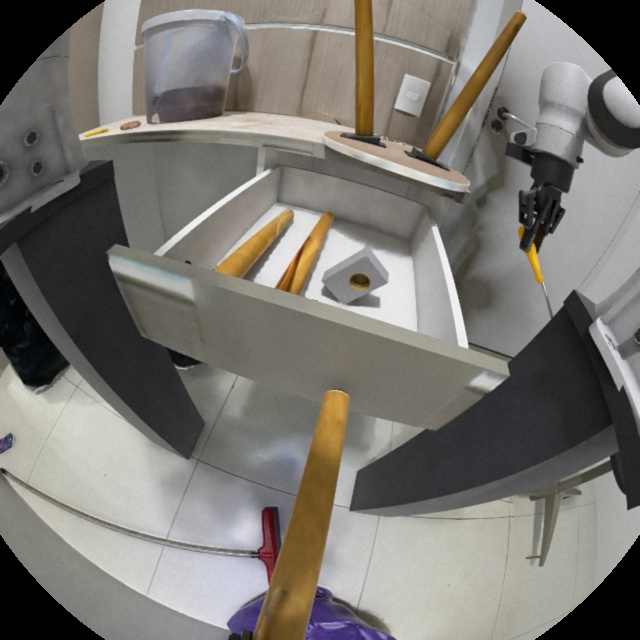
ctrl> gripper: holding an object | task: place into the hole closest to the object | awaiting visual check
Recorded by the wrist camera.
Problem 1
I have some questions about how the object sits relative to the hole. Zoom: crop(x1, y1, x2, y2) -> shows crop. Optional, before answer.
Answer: crop(240, 230, 500, 490)
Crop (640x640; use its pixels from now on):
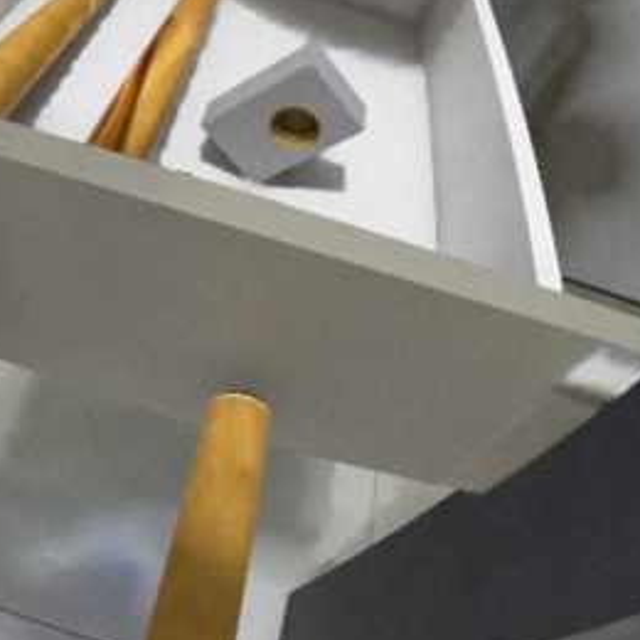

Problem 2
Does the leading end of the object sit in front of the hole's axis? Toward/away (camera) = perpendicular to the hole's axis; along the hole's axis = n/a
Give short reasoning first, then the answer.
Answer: Leading end at (241, 400), hole at (294, 128)
Gap along the axis ≈ 148.7 mm
Pushed straight in, it lands at (290, 148)
Its miss has a component of 19.5 px away from the viewer
Scale that way ≈ 1.54 px/mm
Offset = 19.5 / 1.54 = 12.7 mm
=> No

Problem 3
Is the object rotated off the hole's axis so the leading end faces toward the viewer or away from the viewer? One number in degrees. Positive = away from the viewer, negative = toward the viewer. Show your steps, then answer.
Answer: If it were straight, the object would be seen about 61° from end-on
It's seen about 56° from end-on
Its tail end leans 61 - 56 = 5° toward the viewer, so its leading end points away from the viewer
=> 5
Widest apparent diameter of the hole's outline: 51 px
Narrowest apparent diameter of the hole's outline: 40 px
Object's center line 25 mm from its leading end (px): (230, 458)
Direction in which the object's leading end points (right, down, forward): [0.19, -0.63, 0.75]
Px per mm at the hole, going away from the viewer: 1.6
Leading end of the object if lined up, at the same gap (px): (245, 383)
